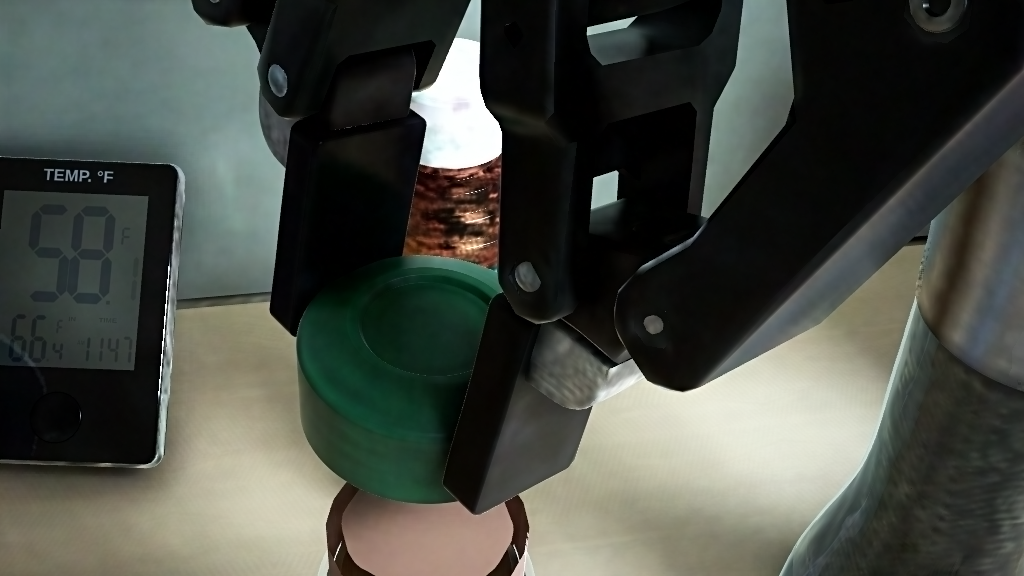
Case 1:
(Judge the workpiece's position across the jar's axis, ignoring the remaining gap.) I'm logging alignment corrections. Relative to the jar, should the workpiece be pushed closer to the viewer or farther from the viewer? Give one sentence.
It should be pushed closer to the viewer.
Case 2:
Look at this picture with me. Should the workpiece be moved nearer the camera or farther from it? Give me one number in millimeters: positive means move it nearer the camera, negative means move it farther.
+5 mm
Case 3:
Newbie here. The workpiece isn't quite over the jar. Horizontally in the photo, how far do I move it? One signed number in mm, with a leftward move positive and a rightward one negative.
-1 mm
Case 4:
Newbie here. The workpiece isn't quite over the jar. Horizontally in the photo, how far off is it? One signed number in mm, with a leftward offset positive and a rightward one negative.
+1 mm
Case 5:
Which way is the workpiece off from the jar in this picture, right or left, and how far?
Left, 1 mm
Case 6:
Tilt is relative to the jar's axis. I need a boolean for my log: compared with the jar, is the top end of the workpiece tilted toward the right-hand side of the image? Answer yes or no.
yes
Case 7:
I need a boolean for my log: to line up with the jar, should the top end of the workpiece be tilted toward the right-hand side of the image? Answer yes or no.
no
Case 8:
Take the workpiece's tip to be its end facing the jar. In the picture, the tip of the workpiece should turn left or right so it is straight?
right
